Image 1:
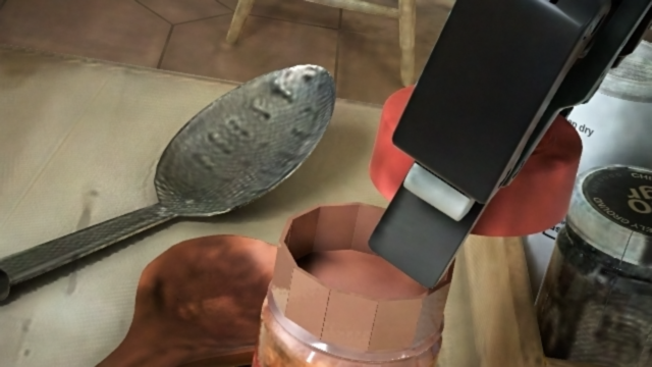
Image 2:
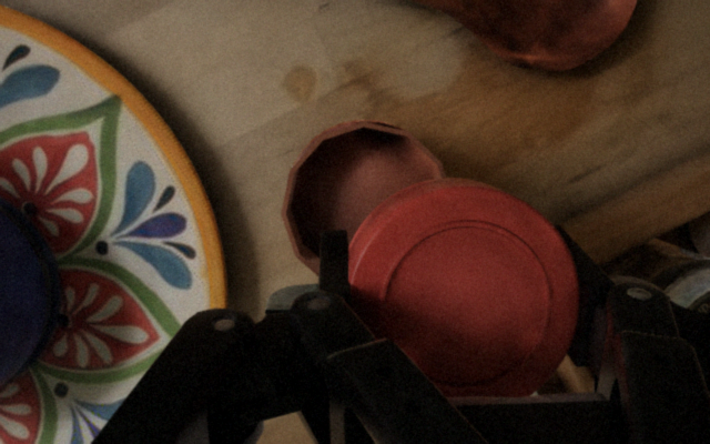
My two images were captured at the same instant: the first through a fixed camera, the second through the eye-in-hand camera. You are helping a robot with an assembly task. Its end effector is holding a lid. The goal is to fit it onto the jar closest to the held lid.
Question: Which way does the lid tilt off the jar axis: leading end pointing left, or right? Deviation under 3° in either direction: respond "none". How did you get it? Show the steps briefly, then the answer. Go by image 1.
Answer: Leading end at [468, 184]
10 mm back along its center line: [475, 153]
If it were straight, that would be at [476, 153]
The difference has a component of 0.6 px left
At about 3.66 px/mm, that's 0.6 / 3.66 = 0.2 mm
Its tail end leans asin(0.2 / 10) = 1° that way, so its leading end points right
Final answer: none
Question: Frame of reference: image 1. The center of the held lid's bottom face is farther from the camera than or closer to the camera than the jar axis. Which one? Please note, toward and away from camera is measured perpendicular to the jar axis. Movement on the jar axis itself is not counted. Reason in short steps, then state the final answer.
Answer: Leading end at [468, 184], jar at [368, 249]
Gap along the axis ≈ 19.4 mm
Pushed straight on, it lands at [454, 243]
Its miss has a component of 25.4 px farther from the camera
Scale that way ≈ 1.85 px/mm
Offset = 25.4 / 1.85 = 13.7 mm
Final answer: farther
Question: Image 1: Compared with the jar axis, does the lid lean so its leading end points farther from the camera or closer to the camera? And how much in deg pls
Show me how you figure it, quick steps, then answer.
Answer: If it were straight, the lid would be seen about 62° from end-on
It's seen about 63° from end-on
Its tail end leans 63 - 62 = 1° farther from the camera, so its leading end points closer to the camera
Final answer: 1° closer
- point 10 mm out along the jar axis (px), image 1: [374, 218]
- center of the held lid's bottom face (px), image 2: [448, 286]
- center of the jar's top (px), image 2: [367, 209]
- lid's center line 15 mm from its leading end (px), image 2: [461, 300]
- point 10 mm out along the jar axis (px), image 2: [369, 214]
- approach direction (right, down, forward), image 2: [-0.02, -0.14, 0.99]
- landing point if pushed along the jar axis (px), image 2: [436, 269]
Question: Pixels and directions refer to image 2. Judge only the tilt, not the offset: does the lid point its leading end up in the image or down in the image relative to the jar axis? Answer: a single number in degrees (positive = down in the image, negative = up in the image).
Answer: +1
